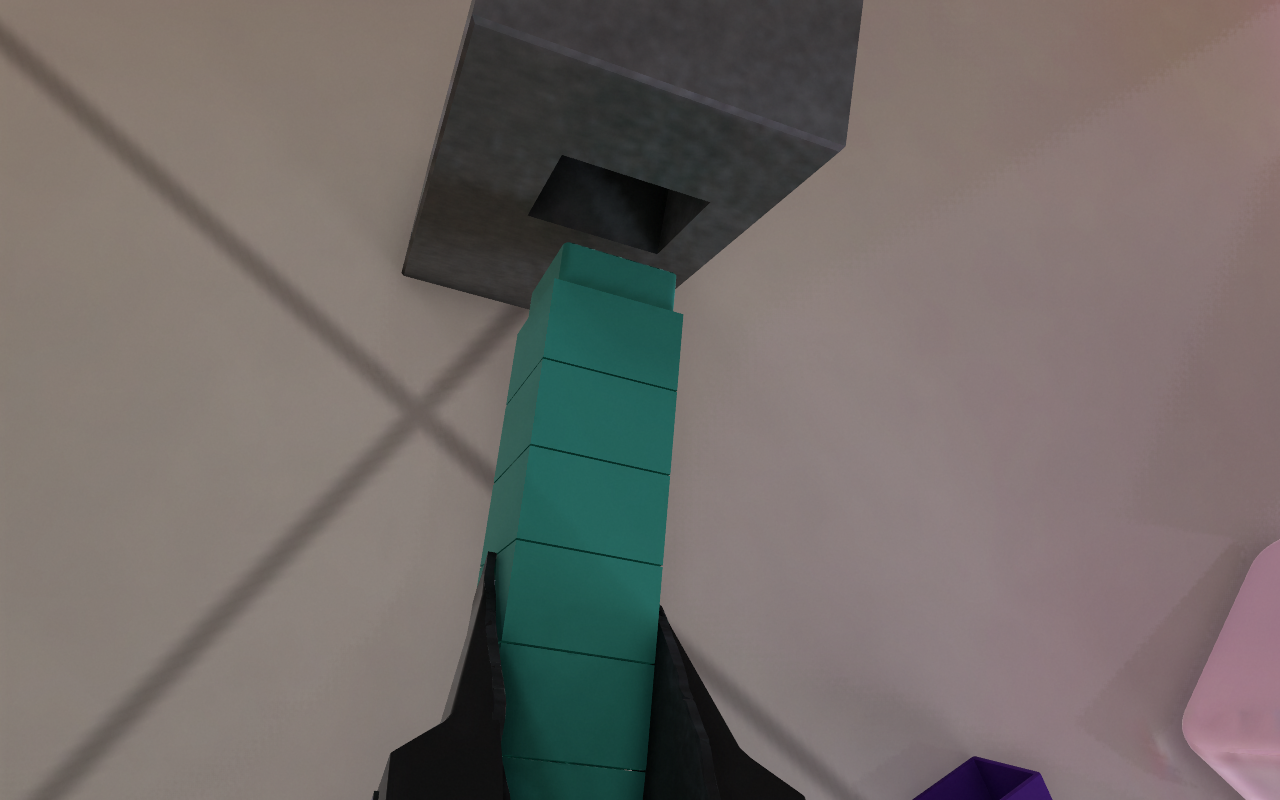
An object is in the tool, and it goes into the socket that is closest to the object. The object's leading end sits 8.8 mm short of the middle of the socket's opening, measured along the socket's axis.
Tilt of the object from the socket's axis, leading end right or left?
left
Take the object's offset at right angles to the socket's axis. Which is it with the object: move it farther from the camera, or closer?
Move it closer to the camera, 9 mm.
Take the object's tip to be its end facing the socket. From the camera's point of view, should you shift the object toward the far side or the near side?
The near side
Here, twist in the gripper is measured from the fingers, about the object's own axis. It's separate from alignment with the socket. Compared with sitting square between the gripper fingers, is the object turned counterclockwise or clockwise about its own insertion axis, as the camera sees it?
Clockwise
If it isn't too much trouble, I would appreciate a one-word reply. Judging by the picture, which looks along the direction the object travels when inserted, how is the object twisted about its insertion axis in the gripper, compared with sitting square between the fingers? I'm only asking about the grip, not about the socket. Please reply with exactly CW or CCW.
CW
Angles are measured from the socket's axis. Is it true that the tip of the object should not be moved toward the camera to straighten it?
No
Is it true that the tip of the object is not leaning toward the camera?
Yes
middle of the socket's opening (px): x=614, y=209
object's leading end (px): x=602, y=283
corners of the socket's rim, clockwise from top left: x=561, y=154, x=710, y=202, x=657, y=254, x=527, y=215
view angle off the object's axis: 60.0°
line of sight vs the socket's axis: 64.3°
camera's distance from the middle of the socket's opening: 14.7 cm
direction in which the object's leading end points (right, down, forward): [0.09, -0.91, 0.39]
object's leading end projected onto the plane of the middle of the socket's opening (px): x=611, y=234
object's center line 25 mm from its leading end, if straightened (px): x=574, y=432
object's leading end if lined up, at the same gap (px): x=604, y=261
